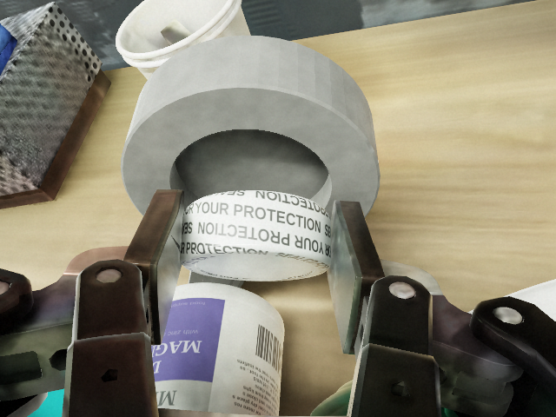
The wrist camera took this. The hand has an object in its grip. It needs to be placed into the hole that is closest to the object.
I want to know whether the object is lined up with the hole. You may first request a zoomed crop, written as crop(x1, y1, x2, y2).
crop(90, 30, 410, 350)
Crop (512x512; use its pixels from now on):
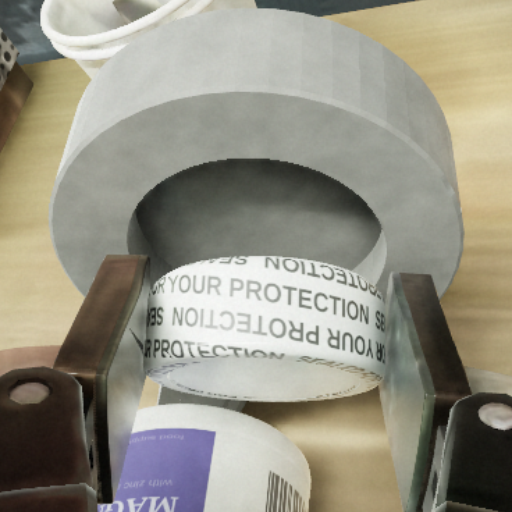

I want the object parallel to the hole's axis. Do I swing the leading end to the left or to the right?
right

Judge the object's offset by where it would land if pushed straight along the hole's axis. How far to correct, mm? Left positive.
2.3 mm

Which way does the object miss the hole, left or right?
right

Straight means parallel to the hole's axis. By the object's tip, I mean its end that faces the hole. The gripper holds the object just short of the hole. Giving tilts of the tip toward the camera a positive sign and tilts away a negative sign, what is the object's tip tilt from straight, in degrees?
+21.0°

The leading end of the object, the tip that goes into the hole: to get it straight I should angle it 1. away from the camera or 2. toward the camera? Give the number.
1

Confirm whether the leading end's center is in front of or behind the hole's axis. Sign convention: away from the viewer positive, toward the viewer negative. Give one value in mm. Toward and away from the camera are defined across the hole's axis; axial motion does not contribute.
-0.6

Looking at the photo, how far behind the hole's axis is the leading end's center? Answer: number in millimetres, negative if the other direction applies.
-0.6

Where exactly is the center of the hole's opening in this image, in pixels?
[256, 255]

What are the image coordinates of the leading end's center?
[267, 292]

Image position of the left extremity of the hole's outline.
[127, 245]

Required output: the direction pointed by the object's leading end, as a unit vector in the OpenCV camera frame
[0.02, -0.95, 0.32]

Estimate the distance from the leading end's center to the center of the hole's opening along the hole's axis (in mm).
8.8

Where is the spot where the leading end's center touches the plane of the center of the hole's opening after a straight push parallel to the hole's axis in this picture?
[269, 253]
